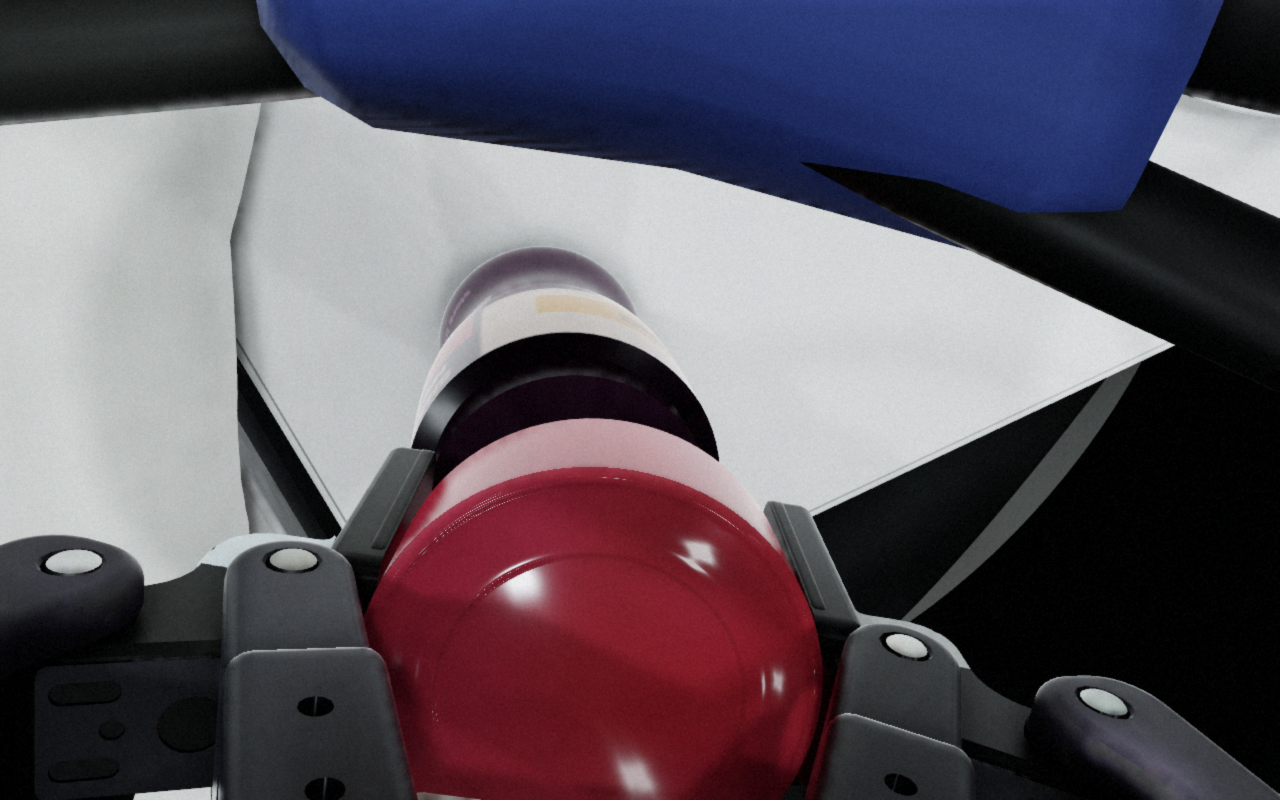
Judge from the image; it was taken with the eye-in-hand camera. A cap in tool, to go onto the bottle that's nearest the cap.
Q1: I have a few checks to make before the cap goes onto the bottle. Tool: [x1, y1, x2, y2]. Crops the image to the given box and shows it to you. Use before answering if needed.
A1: [280, 30, 1050, 800]
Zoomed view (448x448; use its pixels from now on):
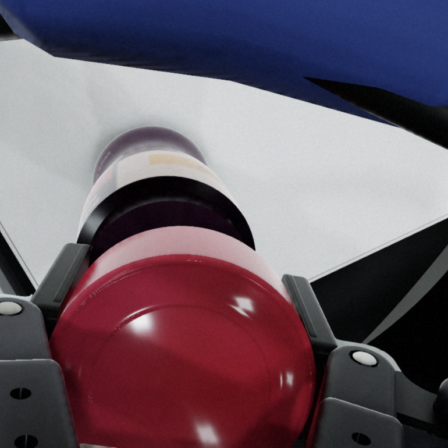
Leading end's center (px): [180, 336]
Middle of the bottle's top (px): [169, 281]
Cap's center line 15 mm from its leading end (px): [180, 370]
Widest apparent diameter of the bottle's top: 169 px
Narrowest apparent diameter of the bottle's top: 154 px
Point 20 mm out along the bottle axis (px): [176, 317]
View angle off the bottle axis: 23 degrees
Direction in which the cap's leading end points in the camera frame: [-0.04, -0.23, 0.97]
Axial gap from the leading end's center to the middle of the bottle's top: 22.7 mm
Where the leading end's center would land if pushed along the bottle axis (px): [172, 293]
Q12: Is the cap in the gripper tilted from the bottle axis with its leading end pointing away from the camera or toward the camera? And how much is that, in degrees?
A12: 4 degrees away
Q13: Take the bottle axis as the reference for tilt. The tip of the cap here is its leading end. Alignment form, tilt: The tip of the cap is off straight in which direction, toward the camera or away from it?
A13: The tip is off straight by 4° away from the camera.
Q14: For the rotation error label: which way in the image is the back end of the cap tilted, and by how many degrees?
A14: Left, 5°
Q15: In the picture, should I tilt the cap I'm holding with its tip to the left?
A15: Yes
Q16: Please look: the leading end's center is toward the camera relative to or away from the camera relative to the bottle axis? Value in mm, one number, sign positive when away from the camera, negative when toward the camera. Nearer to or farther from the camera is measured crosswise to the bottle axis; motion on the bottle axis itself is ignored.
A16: 3.4
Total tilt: 6 degrees
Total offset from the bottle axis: 3.4 mm
